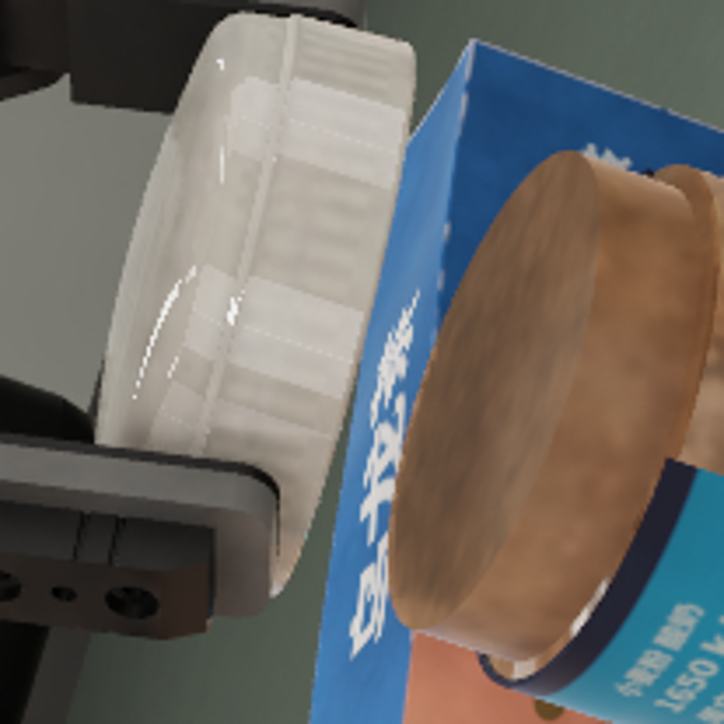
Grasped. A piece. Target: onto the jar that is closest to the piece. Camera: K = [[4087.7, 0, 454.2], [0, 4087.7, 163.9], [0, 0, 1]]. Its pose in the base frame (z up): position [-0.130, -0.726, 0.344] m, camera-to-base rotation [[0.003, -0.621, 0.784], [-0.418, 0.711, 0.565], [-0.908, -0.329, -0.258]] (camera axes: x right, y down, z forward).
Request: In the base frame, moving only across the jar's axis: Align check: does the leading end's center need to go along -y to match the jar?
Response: Yes
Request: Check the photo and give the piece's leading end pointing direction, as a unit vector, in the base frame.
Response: [-0.07, -0.17, -0.98]
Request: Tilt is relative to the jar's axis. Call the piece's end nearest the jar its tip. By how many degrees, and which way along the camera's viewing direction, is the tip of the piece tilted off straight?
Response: 9° toward the camera
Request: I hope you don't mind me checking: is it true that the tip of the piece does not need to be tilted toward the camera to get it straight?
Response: Yes
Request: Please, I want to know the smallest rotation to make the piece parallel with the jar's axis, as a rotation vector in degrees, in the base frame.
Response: [10, -4, 0]
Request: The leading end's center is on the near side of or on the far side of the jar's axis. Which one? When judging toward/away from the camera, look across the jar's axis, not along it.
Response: Far side
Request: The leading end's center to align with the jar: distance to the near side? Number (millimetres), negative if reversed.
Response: +8
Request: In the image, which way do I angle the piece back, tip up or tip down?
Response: Tip down
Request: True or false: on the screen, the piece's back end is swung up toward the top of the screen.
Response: False
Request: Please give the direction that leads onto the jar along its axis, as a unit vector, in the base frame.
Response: [0.00, 0.00, -1.00]
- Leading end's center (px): [342, 319]
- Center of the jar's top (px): [489, 388]
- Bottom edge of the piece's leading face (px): [274, 596]
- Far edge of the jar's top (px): [425, 365]
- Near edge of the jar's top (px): [562, 413]
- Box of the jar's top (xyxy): [386, 150, 599, 632]
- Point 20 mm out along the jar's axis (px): [340, 336]
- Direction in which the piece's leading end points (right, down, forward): [0.96, 0.24, 0.11]
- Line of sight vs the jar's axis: 74 deg
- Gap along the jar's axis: 19 mm
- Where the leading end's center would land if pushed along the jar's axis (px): [479, 367]
